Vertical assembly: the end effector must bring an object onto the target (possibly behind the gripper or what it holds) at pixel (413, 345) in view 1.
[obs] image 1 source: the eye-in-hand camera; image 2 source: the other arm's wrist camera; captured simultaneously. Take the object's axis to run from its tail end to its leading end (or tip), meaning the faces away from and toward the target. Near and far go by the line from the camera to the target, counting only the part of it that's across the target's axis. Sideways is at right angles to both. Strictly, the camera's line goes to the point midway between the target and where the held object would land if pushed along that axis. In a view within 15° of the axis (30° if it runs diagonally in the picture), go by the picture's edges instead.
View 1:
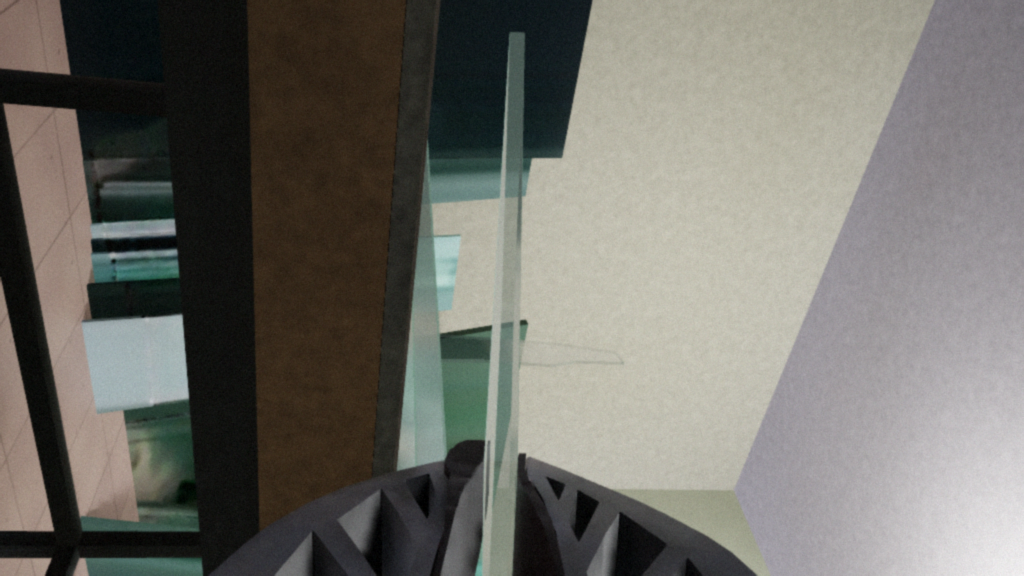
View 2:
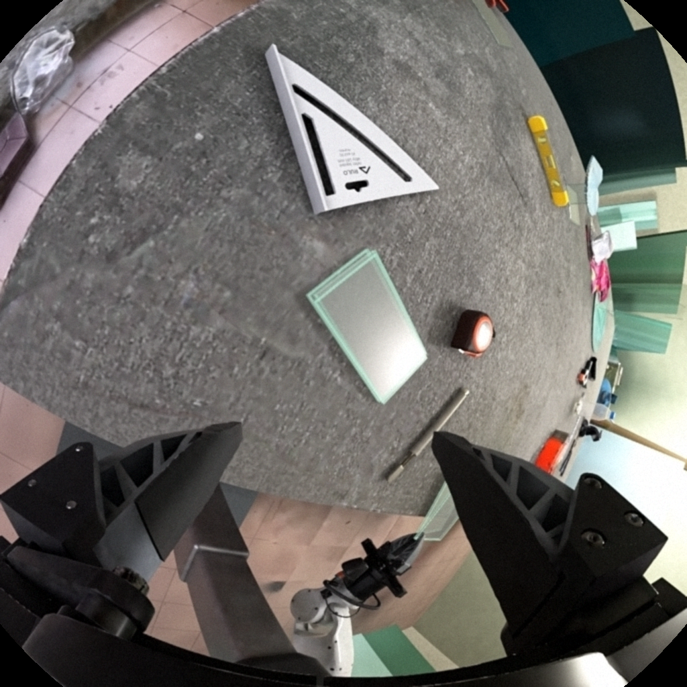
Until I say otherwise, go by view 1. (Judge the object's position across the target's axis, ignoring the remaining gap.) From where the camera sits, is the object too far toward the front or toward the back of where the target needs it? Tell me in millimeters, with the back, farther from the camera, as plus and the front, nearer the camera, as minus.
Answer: -11.7 mm

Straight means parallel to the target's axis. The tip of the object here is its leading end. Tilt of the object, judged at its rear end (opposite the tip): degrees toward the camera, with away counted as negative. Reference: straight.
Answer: 10.0°

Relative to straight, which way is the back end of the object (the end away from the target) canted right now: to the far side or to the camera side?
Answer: Camera side
